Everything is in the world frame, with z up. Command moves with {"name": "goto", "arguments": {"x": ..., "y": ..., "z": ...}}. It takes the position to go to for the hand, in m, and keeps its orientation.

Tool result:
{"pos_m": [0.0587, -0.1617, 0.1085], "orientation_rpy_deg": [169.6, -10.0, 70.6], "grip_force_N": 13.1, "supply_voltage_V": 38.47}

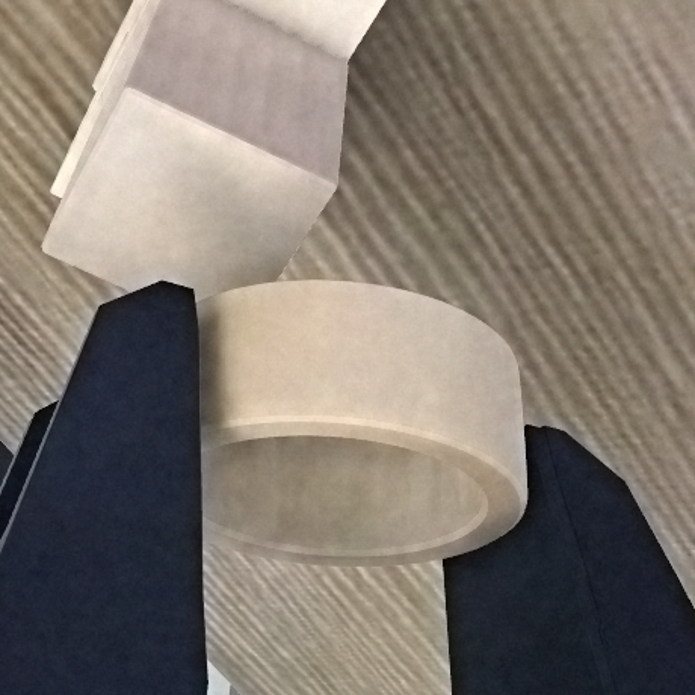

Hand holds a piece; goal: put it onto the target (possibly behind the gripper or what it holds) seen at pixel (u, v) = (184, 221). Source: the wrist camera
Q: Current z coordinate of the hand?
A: 0.1085 m
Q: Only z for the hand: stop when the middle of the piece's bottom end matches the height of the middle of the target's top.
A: {"name": "goto", "arguments": {"x": 0.0587, "y": -0.1617, "z": 0.0928}}
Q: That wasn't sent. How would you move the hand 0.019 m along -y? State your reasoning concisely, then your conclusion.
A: Now at [0.0587, -0.1617, 0.1085]
Move by [0.0000, -0.0190, 0.0000]
x: 0.0587 + 0.0000 = 0.0587
y: -0.1617 - 0.0190 = -0.1807
z: 0.1085 + 0.0000 = 0.1085
Answer: {"name": "goto", "arguments": {"x": 0.0587, "y": -0.1807, "z": 0.1085}}
